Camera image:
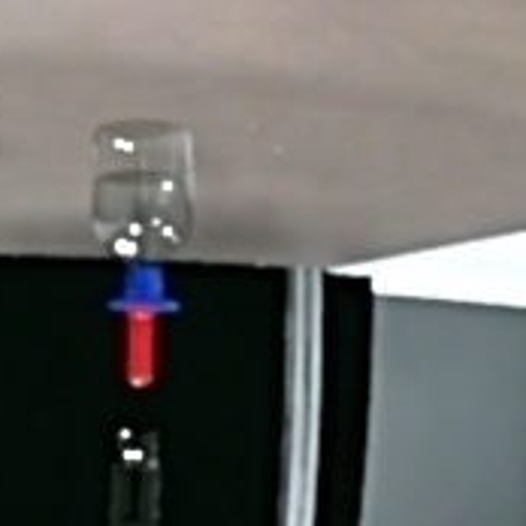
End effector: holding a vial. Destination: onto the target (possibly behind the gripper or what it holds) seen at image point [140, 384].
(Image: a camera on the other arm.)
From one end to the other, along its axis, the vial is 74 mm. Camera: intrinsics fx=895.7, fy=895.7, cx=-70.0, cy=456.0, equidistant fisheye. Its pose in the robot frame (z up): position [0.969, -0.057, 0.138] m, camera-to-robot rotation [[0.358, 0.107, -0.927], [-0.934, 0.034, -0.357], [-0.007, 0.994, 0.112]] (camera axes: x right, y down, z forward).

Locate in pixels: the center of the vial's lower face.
(137, 432)
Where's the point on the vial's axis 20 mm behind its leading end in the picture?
(136, 467)
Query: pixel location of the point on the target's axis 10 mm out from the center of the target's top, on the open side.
(139, 401)
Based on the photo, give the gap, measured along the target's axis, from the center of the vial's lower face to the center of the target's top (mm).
27.2
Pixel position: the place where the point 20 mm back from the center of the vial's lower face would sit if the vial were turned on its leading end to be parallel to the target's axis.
(136, 467)
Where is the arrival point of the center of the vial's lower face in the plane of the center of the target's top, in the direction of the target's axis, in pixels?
(138, 384)
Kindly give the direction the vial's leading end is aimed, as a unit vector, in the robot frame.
[0.00, 0.00, -1.00]
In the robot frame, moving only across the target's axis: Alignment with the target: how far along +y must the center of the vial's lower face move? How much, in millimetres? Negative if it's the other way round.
-2.3
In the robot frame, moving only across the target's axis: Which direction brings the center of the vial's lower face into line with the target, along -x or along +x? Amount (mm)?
Can't tell exactly from this view: somewhere between 8.0 mm -x and 5.0 mm +x. I'd look again from closer, or from another side.
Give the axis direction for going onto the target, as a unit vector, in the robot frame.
[0.00, 0.00, -1.00]
